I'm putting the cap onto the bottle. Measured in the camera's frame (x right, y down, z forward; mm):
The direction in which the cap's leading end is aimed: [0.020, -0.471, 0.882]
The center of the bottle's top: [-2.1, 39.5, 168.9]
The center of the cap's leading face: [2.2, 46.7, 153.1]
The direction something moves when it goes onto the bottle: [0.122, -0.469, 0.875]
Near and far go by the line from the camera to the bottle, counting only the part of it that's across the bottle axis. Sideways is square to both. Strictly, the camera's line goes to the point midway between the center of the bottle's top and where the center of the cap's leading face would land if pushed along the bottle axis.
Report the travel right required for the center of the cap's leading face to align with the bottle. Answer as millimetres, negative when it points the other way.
-6
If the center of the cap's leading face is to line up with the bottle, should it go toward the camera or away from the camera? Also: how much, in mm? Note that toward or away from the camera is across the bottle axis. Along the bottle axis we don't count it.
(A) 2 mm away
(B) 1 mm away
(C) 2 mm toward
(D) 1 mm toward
A
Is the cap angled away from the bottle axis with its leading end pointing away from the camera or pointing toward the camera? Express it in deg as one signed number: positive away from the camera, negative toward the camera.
1
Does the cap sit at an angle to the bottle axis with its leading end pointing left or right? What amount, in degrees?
6° left
